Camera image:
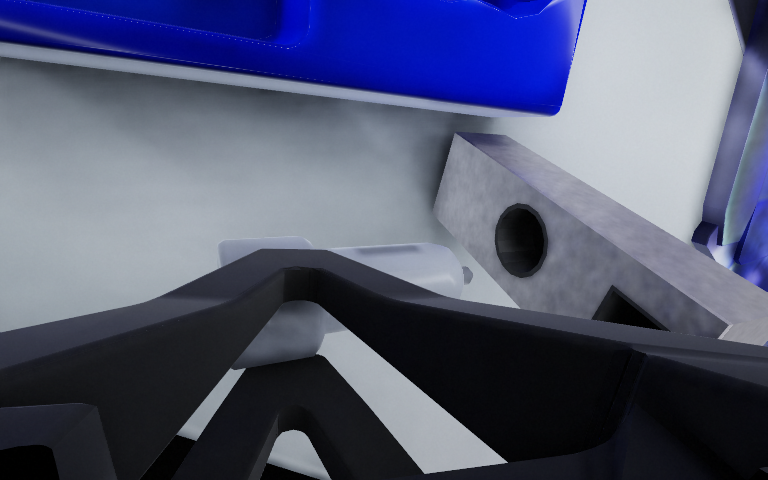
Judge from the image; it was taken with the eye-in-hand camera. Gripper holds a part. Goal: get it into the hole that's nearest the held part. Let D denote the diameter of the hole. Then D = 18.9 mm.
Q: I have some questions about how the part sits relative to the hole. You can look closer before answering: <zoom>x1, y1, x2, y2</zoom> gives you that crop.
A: <zoom>340, 150, 630, 440</zoom>
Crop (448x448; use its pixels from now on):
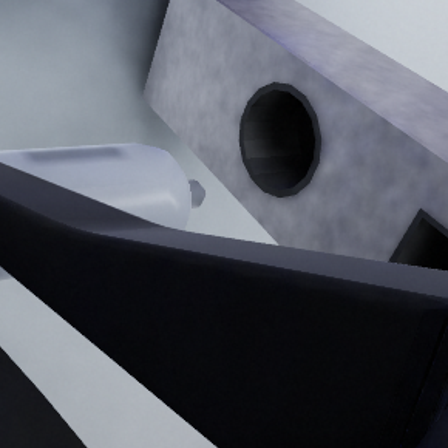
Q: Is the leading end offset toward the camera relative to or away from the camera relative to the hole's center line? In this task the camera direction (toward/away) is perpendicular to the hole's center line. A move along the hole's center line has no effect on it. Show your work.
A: Leading end at (202, 193), hole at (276, 140)
Gap along the axis ≈ 22.2 mm
Pushed straight in, it lands at (301, 182)
Its miss has a component of 20.1 px toward the camera
Scale that way ≈ 3.87 px/mm
Offset = 20.1 / 3.87 = 5.2 mm
Final answer: Toward
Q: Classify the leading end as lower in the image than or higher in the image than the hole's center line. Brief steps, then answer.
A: Leading end at (202, 193), hole at (276, 140)
Gap along the axis ≈ 22.2 mm
Pushed straight in, it lands at (301, 182)
Its miss has a component of 44.8 px down in the image
Scale that way ≈ 5.35 px/mm
Offset = 44.8 / 5.35 = 8.4 mm
Final answer: Lower
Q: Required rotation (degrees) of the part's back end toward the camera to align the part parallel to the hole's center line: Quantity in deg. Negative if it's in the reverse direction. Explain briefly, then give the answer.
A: If it were straight, the part would be seen about 54° from end-on
It's seen about 54° from end-on
Its back end leans 54 - 54 = 0°
Final answer: 0
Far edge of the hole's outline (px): (243, 144)
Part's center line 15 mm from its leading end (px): (124, 201)
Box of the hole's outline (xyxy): [243, 89, 315, 190]
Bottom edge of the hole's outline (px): (281, 190)
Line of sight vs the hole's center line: 47 degrees
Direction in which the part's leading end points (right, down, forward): [0.91, -0.05, 0.42]
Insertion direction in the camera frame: [0.91, -0.05, 0.42]
